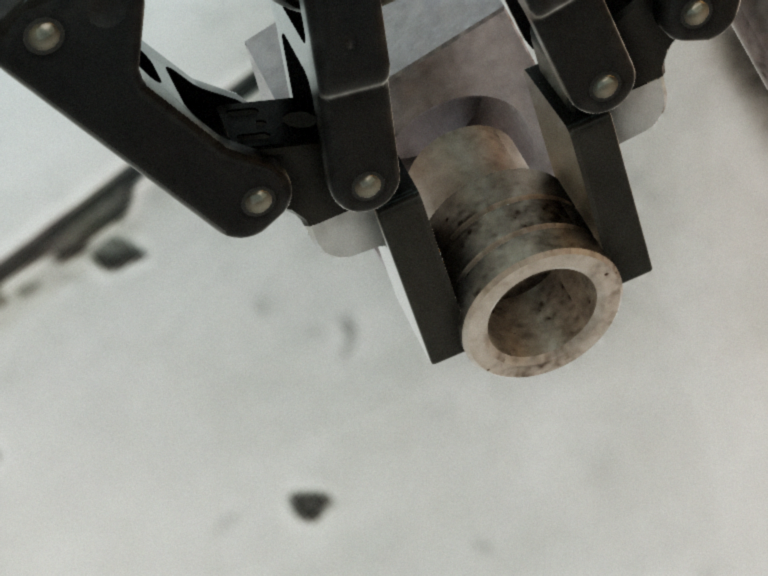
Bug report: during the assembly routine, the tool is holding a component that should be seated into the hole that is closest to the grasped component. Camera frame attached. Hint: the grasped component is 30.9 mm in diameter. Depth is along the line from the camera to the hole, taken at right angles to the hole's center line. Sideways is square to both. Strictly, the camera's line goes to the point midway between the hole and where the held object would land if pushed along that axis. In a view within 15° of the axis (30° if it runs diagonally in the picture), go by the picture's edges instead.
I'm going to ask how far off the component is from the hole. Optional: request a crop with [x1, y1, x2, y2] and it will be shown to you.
[240, 0, 660, 420]
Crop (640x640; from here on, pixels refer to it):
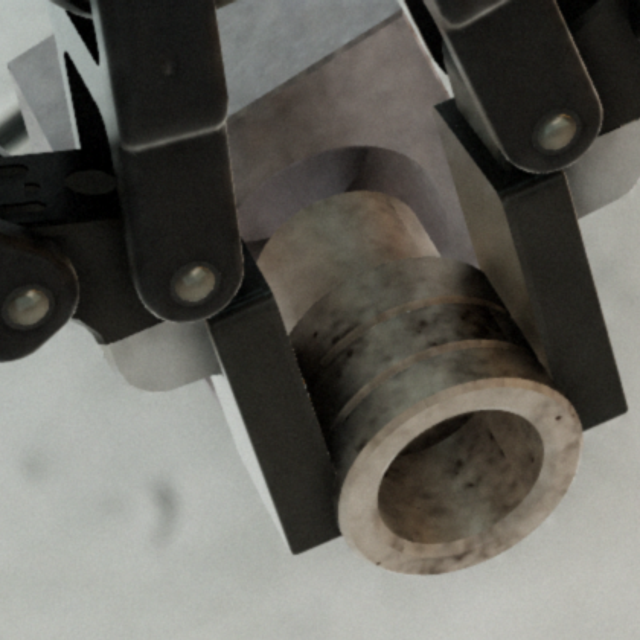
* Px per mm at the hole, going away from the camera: 5.8
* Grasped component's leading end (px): (336, 260)
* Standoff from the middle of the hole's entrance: 2.6 mm
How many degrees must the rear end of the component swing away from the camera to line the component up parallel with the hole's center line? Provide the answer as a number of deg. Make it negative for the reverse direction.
-2.8
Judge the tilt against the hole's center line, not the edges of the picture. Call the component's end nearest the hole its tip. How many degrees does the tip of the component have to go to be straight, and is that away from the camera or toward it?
2.8°, away from the camera
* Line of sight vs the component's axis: 45.0 degrees
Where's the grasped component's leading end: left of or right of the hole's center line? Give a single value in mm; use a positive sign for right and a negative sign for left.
0.0
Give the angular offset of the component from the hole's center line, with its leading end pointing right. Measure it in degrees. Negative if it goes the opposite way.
1.4
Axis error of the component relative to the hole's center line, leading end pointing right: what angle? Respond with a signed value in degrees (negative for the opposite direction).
1.4
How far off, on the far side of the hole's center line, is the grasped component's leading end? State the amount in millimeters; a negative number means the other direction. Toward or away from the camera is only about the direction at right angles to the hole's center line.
-0.5
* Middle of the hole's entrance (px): (331, 251)
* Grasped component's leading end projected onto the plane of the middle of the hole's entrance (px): (329, 249)
